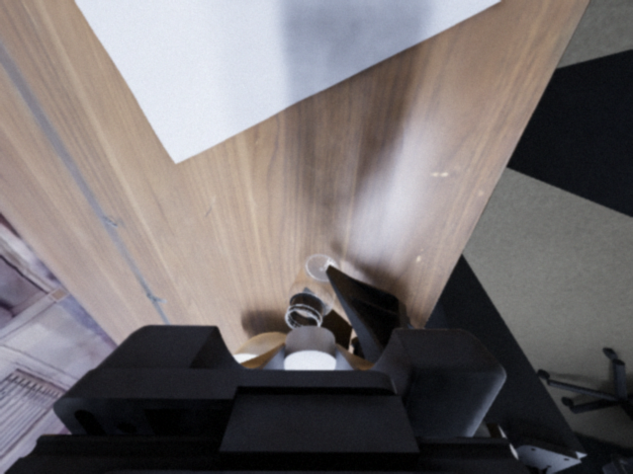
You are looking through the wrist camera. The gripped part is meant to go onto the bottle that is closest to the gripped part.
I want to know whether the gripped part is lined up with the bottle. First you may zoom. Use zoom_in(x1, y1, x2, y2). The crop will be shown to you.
zoom_in(260, 250, 400, 390)
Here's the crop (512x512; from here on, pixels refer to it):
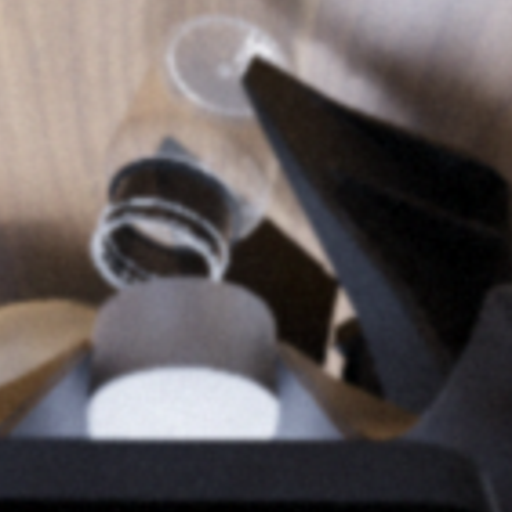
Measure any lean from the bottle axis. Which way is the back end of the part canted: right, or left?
It's canted right.
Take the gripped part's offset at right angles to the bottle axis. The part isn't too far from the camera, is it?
No, it isn't.
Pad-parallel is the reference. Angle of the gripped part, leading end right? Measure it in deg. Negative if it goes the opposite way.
-1
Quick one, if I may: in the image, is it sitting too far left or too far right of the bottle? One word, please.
right
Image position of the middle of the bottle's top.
(154, 266)
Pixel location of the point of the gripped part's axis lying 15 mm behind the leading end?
(187, 405)
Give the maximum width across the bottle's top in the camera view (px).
136 px
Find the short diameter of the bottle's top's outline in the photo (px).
79 px
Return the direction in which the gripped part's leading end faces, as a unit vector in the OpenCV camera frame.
[-0.01, -0.54, 0.84]
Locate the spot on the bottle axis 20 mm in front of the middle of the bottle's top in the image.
(126, 344)
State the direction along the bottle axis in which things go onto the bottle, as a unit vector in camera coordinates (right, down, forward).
[0.25, -0.50, 0.83]
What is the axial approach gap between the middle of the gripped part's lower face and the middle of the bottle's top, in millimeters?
20.4 mm
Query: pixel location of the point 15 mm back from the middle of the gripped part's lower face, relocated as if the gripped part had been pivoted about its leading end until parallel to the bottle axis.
(167, 401)
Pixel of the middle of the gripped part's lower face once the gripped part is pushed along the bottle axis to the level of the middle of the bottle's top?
(212, 245)
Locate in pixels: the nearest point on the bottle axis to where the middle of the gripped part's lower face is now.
(125, 346)
